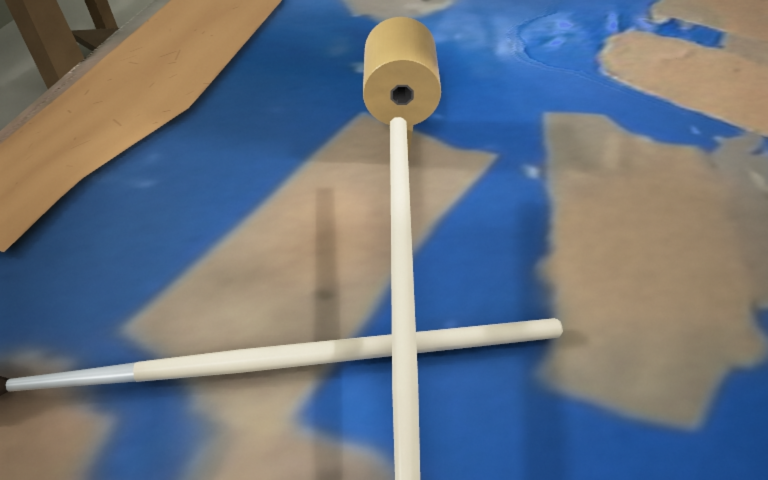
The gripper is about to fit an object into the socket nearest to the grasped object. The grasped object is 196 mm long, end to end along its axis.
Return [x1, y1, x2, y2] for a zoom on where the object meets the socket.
[320, 50, 470, 200]
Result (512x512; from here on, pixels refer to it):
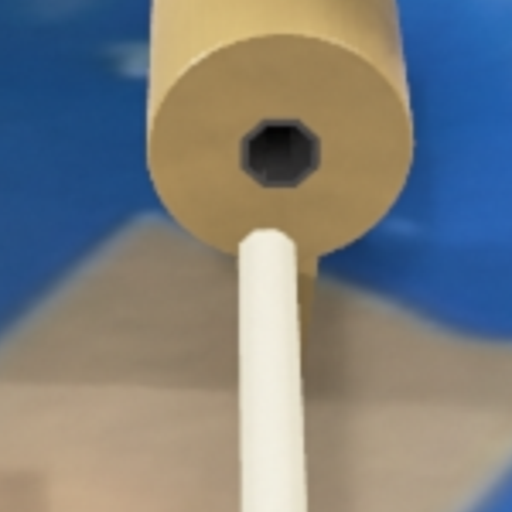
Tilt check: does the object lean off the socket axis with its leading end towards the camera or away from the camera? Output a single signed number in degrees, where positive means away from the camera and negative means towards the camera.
-6
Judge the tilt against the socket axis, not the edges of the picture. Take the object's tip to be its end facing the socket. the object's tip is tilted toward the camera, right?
yes
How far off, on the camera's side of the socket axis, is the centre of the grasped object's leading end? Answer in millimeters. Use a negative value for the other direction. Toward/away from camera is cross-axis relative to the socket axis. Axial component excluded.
0.4
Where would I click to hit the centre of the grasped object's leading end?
[266, 245]
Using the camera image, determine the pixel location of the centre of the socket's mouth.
[280, 153]
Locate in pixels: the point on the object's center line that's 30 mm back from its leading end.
[271, 442]
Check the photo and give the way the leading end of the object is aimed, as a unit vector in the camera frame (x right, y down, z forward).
[0.00, -0.79, 0.61]
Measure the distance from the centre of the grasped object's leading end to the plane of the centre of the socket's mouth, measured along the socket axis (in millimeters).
18.9 mm
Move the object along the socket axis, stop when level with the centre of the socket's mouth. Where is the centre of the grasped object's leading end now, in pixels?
[263, 151]
